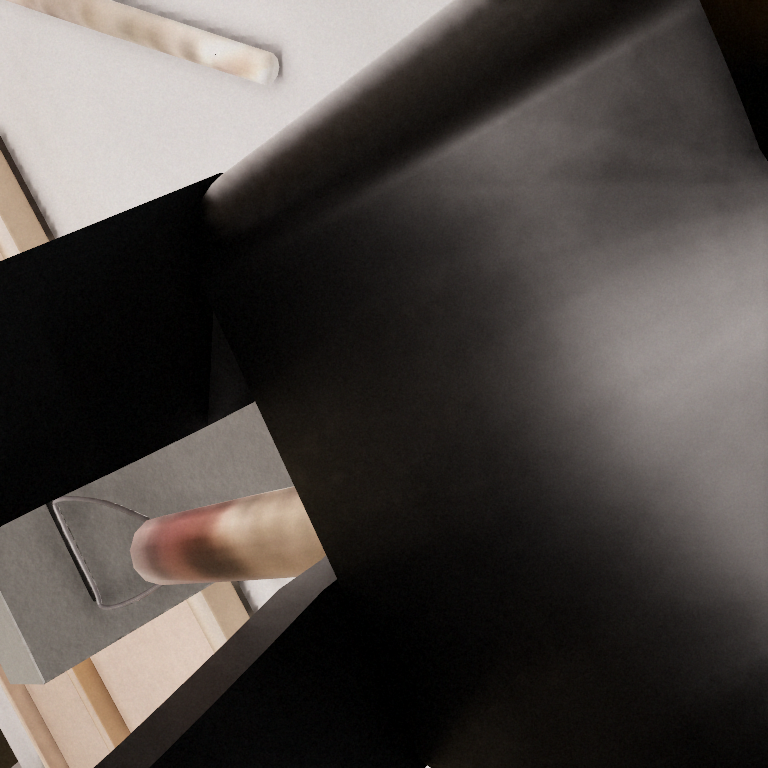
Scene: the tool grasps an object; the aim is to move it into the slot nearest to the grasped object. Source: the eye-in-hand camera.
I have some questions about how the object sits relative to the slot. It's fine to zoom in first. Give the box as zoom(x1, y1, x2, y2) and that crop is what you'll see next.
zoom(0, 390, 350, 740)
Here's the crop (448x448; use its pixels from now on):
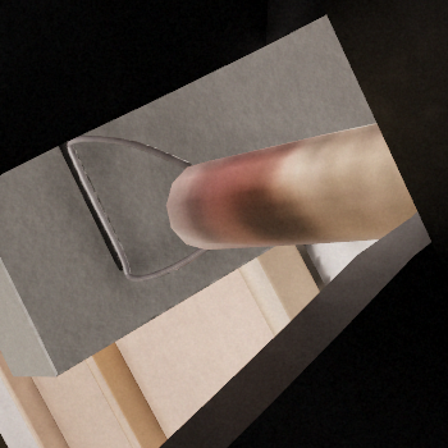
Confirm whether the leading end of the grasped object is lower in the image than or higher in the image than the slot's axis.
lower
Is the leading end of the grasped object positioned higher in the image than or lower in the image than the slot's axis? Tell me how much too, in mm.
3.7 mm lower
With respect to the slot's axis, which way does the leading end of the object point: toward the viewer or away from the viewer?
toward
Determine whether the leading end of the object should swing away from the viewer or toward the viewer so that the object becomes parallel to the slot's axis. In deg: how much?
5° away
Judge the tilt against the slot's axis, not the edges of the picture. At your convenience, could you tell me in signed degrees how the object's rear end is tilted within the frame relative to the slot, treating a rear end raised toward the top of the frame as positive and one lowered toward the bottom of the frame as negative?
-6°
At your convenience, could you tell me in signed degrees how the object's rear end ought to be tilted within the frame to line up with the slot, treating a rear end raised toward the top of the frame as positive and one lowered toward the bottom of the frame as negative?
+6°
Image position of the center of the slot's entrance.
(91, 197)
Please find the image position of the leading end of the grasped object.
(97, 212)
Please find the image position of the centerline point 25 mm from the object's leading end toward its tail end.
(143, 204)
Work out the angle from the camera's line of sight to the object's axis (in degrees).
22
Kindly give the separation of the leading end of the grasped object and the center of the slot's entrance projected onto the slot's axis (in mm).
2.7
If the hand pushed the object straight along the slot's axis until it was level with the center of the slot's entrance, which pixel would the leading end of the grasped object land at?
(94, 213)
